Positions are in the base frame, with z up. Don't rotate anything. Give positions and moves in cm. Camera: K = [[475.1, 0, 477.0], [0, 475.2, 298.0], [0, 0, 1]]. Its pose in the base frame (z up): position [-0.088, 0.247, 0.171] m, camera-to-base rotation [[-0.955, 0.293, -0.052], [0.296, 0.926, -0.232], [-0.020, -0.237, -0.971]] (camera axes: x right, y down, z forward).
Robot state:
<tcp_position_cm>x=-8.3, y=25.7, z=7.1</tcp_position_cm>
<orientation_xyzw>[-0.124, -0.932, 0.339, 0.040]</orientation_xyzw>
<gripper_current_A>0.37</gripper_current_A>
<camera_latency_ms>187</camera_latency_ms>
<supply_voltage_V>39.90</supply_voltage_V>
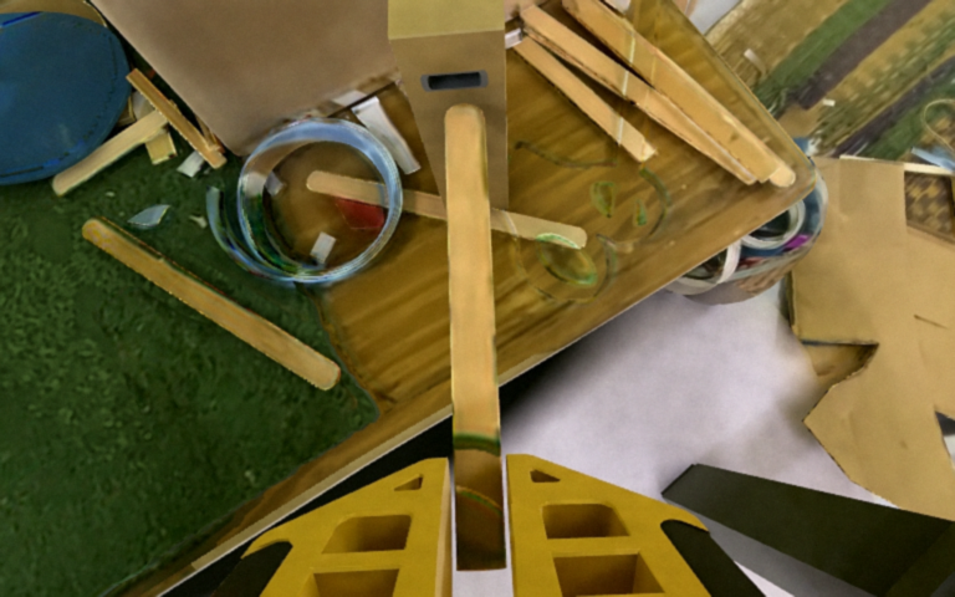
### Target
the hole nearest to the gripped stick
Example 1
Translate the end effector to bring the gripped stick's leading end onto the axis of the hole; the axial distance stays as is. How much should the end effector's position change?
x=0.2, y=-0.1, z=0.4
